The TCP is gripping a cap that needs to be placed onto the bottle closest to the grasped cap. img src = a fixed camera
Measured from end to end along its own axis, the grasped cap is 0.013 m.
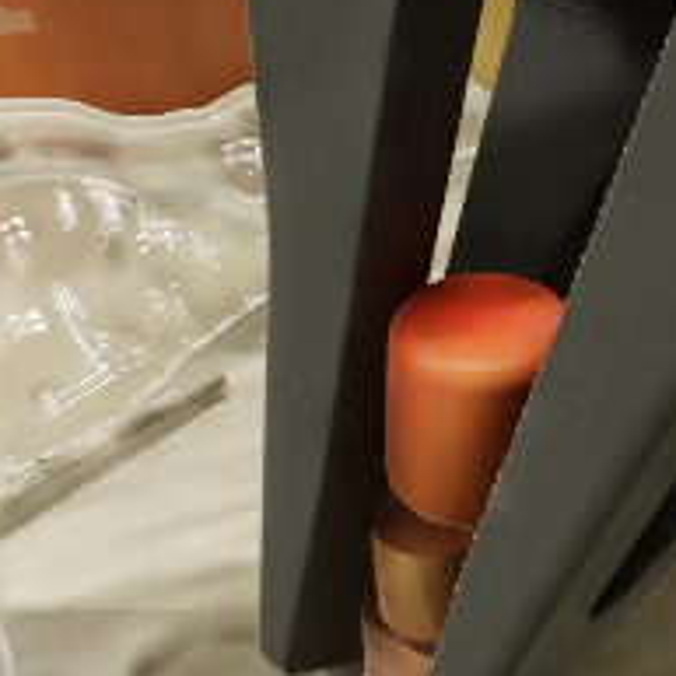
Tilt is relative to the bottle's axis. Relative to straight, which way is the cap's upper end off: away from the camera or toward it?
Its upper end is off toward the camera.
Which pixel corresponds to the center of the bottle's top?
(431, 513)
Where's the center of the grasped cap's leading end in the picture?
(471, 473)
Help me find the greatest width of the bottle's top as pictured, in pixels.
124
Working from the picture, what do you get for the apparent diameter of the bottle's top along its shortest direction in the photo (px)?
82
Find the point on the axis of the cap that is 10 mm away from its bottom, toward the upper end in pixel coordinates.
(479, 361)
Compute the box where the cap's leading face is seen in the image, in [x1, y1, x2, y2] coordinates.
[384, 417, 558, 536]
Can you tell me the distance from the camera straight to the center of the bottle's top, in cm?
8.3 cm
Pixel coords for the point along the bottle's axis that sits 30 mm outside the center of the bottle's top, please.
(407, 103)
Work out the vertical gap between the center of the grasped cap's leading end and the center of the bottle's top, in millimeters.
3.0
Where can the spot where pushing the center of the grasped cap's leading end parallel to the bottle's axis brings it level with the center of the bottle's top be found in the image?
(471, 504)
